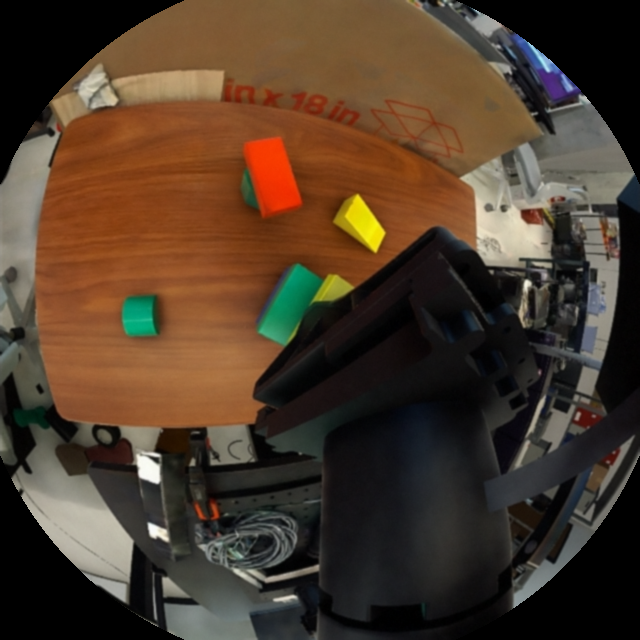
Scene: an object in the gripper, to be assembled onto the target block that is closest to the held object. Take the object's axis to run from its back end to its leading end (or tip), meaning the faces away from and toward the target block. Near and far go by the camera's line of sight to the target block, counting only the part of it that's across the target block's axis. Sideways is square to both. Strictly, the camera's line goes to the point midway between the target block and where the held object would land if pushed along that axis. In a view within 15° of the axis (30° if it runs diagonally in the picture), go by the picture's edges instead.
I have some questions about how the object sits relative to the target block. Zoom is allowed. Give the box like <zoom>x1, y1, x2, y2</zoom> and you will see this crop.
<zoom>250, 230, 410, 390</zoom>
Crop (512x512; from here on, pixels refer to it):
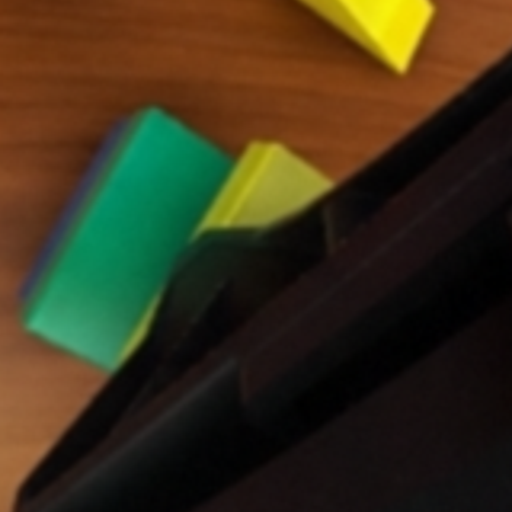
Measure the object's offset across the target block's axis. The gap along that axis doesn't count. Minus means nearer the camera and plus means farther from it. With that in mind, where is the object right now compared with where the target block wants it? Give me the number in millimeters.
+21 mm
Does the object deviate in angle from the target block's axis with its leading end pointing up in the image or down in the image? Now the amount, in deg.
Up, 3°
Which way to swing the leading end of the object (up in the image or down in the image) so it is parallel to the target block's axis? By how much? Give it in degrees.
Down, 3°
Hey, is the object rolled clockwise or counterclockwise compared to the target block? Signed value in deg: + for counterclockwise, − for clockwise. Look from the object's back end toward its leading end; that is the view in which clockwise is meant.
-1
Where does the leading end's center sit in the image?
[231, 283]
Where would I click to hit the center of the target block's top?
[137, 244]
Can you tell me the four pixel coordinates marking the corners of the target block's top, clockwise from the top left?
[152, 103], [246, 165], [125, 381], [23, 329]
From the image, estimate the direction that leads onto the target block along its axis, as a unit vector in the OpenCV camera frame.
[-0.38, -0.17, 0.91]
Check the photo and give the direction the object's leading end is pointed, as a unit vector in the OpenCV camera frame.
[-0.35, -0.21, 0.91]
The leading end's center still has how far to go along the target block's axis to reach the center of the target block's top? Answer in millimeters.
Unclear at this size: about 8 to 28 mm. A closer look would settle it.
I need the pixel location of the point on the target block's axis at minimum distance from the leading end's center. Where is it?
[152, 250]
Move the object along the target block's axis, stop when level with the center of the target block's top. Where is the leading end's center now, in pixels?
[212, 275]
